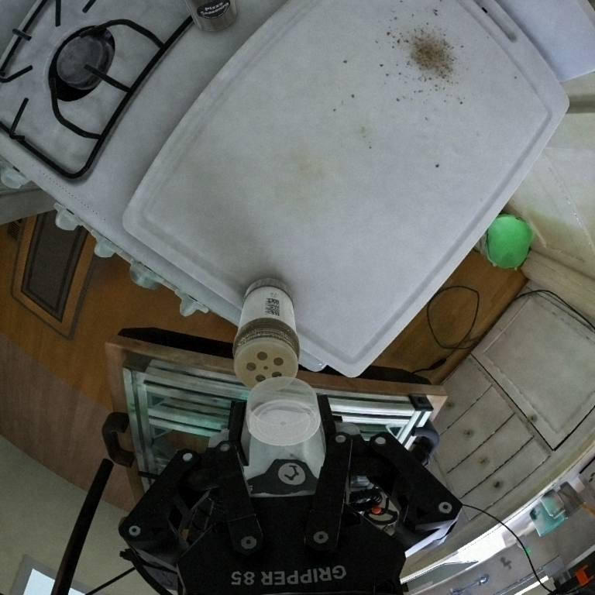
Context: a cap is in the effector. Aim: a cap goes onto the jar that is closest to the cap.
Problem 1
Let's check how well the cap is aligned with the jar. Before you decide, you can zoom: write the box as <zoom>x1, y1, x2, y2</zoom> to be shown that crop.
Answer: <zoom>220, 320, 370, 470</zoom>
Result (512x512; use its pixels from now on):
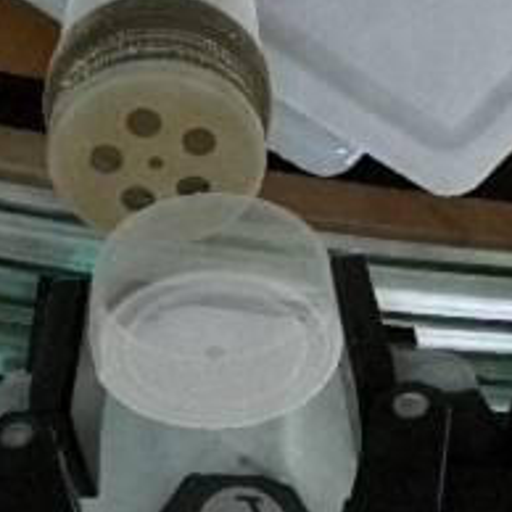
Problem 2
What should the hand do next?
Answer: Tilt the cap's tail end 3° towards the camera, pivoting on its leading end. Shift the cap 9.6 mm left and 21.7 mm towards the camera. Then push it straight on.
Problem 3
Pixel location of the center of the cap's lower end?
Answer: (212, 282)
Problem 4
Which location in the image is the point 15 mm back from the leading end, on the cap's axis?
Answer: (215, 342)
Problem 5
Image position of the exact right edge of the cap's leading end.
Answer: (331, 279)
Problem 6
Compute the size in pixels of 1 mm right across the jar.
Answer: 5.6
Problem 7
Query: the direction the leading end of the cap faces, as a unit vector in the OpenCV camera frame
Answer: [-0.07, -0.42, 0.90]
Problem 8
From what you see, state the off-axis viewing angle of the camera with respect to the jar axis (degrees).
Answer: 36°
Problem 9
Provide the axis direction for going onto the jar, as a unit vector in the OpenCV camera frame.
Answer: [-0.08, -0.38, 0.92]
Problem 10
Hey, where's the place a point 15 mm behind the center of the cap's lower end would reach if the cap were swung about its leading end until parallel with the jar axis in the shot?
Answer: (215, 340)
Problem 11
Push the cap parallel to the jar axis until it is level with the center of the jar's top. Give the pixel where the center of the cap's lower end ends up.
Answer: (210, 255)
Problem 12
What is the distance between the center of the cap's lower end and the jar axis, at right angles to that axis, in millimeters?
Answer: 23.7 mm
